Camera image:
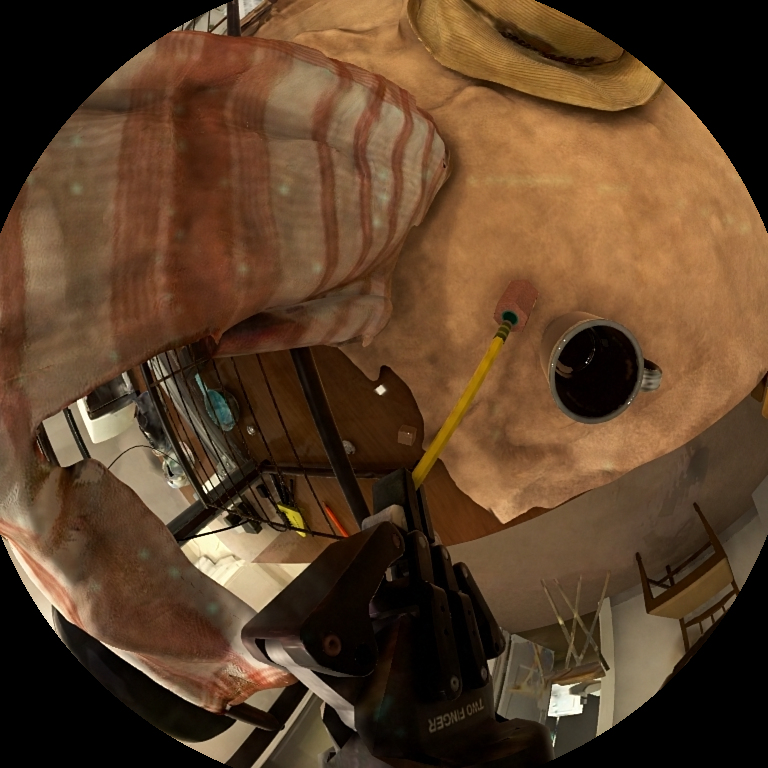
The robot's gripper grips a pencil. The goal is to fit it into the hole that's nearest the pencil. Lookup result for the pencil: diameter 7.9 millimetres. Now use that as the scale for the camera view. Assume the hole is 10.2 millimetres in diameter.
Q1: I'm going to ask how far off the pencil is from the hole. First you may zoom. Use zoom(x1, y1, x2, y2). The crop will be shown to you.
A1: zoom(460, 280, 560, 380)
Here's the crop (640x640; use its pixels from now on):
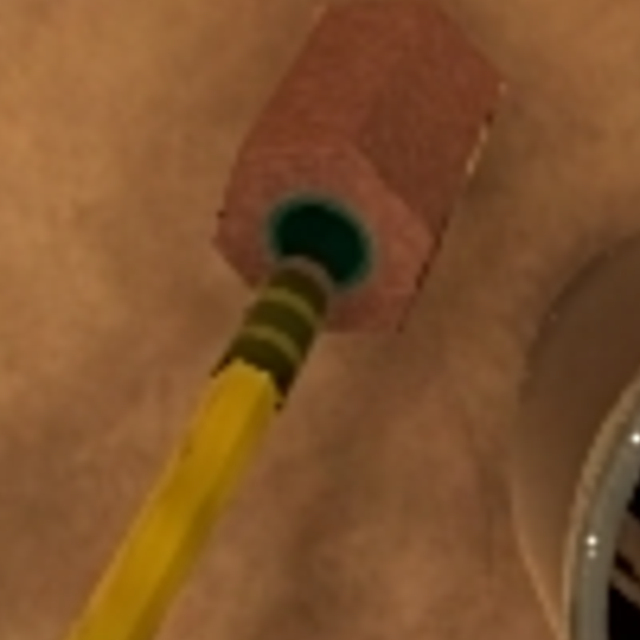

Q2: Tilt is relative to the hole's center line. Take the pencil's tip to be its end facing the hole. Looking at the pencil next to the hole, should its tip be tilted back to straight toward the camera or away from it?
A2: Its tip should be tilted back away from the camera.

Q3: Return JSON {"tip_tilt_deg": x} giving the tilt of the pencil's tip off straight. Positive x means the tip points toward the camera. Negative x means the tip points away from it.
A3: {"tip_tilt_deg": 8}

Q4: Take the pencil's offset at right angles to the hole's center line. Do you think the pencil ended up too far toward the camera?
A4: Yes
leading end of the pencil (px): (307, 274)
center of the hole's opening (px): (319, 244)
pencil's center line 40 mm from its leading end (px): (161, 548)
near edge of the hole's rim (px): (336, 212)
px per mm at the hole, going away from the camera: 6.9
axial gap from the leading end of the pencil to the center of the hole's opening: 9.8 mm
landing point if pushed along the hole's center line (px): (333, 226)
